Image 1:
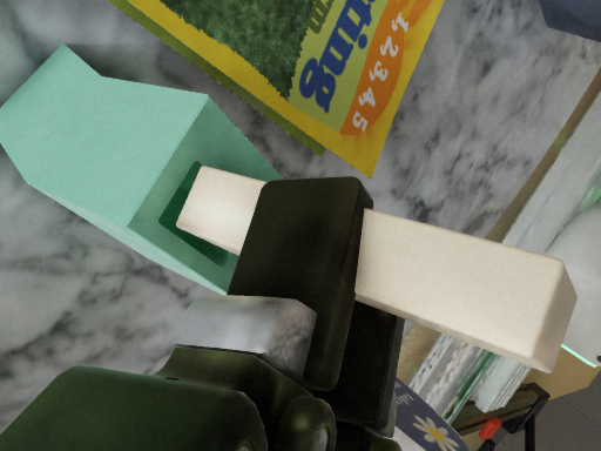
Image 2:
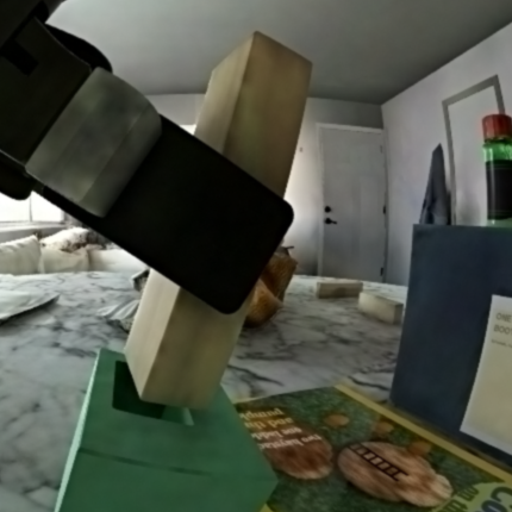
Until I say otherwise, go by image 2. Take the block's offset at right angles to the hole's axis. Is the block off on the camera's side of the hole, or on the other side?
the other side
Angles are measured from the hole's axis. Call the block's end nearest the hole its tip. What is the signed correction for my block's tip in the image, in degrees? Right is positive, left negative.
2°
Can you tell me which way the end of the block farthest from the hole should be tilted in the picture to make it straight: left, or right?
Left
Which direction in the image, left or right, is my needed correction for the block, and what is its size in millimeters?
Left, 1.7 mm
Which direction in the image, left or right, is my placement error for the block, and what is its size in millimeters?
Right, 1.7 mm
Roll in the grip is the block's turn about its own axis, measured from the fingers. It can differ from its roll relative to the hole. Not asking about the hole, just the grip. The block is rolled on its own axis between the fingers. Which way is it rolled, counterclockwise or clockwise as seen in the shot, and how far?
Counterclockwise, 11°
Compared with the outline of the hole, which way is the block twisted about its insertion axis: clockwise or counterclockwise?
It's twisted counterclockwise.
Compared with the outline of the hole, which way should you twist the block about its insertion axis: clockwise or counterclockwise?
Twist it clockwise.
